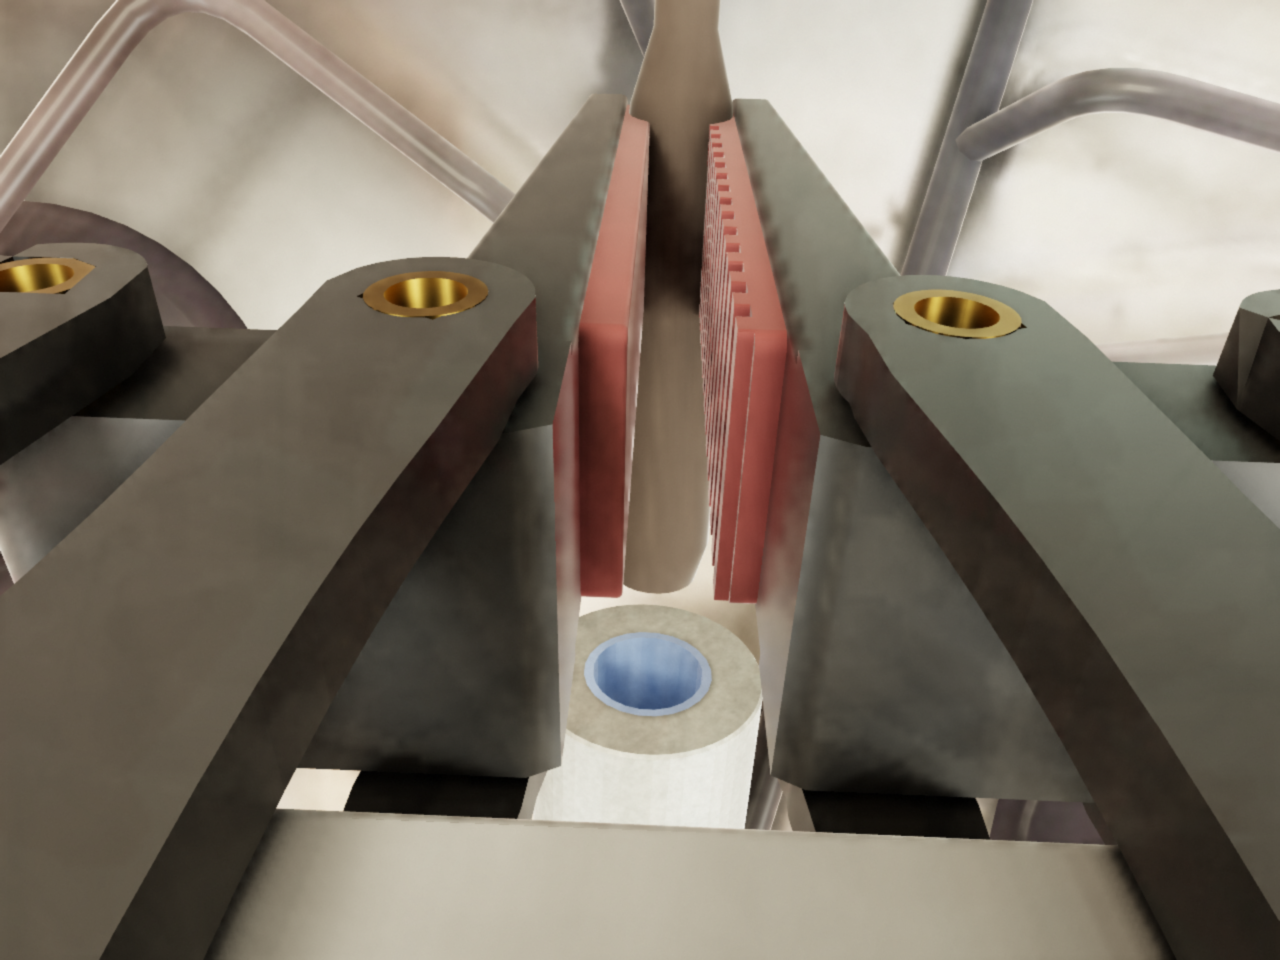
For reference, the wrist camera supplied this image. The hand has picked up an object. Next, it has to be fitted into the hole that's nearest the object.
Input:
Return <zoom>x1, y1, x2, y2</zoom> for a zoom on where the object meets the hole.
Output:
<zoom>390, 210, 990, 810</zoom>
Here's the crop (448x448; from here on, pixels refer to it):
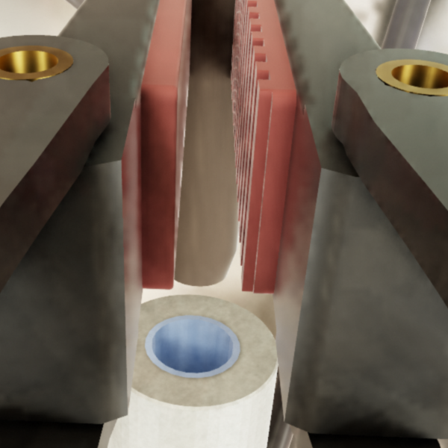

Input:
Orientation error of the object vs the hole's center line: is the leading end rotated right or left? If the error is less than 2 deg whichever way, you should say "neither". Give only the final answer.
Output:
neither

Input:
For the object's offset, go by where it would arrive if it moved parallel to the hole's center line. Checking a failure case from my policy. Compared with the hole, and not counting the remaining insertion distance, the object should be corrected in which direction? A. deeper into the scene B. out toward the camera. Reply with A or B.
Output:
B

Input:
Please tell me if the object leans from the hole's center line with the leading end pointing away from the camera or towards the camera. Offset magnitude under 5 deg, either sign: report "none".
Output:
none

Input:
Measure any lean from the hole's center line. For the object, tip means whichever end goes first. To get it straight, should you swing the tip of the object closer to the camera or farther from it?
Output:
farther
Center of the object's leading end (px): (197, 274)
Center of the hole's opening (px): (192, 344)
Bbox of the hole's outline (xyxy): [151, 319, 233, 373]
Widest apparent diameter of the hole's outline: 82 px
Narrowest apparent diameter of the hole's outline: 53 px
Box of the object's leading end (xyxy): [166, 258, 228, 291]
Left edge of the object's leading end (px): (166, 272)
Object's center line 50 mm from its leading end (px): (212, 17)
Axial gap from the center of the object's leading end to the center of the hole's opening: 16.2 mm
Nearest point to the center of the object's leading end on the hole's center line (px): (196, 279)
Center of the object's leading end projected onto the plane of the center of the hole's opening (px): (193, 338)
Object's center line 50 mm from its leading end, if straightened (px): (213, 20)
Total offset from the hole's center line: 2.0 mm
